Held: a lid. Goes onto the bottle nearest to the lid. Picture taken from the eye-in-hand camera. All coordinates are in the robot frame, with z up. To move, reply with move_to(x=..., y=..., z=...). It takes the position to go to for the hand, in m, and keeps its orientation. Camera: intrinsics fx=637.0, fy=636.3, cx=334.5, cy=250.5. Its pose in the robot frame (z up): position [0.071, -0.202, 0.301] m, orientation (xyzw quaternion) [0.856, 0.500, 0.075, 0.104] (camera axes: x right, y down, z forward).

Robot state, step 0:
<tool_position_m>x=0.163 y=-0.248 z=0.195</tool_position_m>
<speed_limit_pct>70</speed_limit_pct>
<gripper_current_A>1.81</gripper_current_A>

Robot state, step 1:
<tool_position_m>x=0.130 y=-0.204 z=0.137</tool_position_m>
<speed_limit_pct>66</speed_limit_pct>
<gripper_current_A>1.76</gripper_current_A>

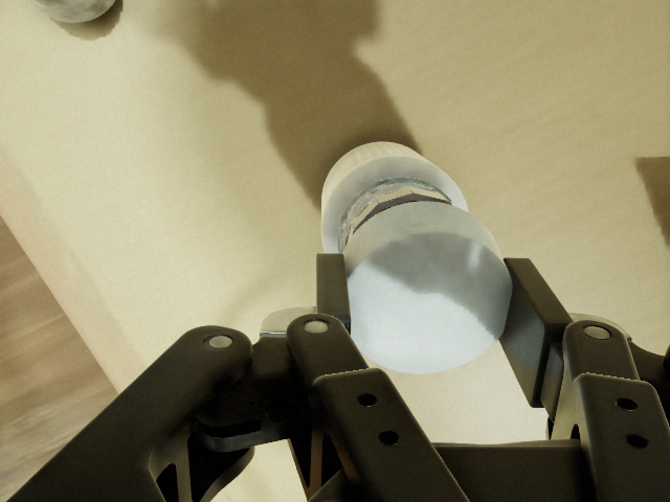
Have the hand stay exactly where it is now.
move_to(x=0.130, y=-0.204, z=0.137)
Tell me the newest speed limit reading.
66%
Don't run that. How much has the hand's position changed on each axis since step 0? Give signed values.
x=-0.033 y=0.044 z=-0.058
